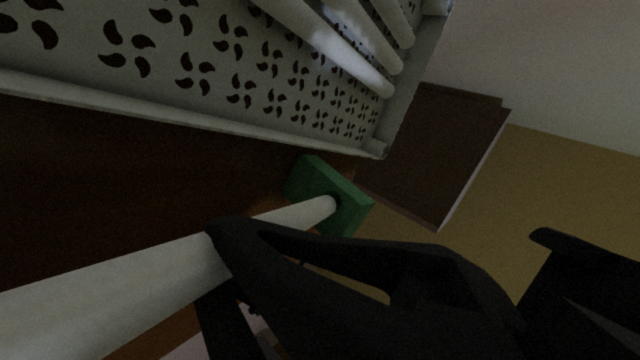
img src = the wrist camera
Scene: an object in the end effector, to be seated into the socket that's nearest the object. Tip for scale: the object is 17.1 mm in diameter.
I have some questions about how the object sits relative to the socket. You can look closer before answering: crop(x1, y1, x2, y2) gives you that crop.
crop(250, 140, 360, 250)
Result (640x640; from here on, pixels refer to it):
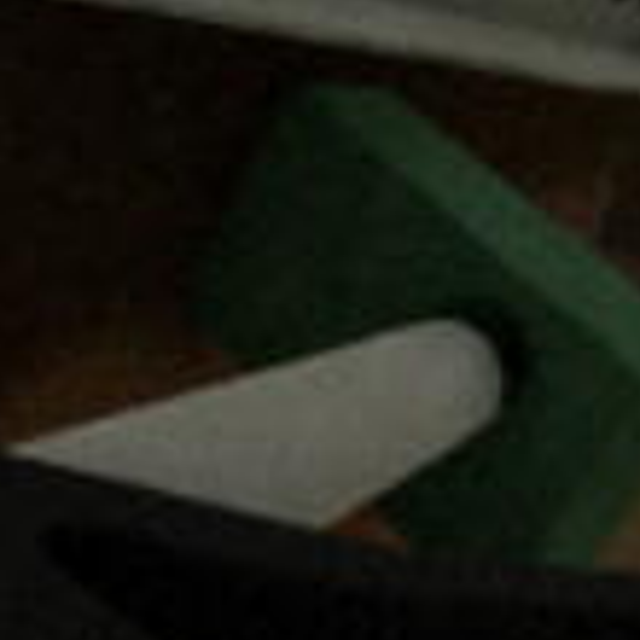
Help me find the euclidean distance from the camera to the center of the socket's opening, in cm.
19.5 cm
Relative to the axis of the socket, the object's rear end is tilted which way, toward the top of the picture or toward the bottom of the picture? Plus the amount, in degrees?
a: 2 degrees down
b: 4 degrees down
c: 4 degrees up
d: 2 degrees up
b
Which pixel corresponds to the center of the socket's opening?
(474, 356)
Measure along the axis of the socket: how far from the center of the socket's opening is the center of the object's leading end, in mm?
5.3 mm
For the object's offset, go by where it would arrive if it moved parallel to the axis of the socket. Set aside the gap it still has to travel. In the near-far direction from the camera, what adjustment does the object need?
Move it nearer the camera.
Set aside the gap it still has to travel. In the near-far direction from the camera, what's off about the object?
It's too far from the camera.
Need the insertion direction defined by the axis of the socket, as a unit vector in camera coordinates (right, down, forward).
[0.59, -0.02, 0.81]
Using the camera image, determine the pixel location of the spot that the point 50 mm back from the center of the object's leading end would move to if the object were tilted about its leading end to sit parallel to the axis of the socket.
(192, 426)
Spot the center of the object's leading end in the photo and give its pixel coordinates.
(444, 380)
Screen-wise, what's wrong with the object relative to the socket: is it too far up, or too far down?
It's too far down on the screen.
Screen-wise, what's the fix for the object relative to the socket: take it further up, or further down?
Take it further up on the screen.
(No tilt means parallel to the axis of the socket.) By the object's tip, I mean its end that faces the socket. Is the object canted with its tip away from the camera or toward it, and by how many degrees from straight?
Tip away from the camera, 17°
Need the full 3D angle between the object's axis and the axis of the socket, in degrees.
17 degrees
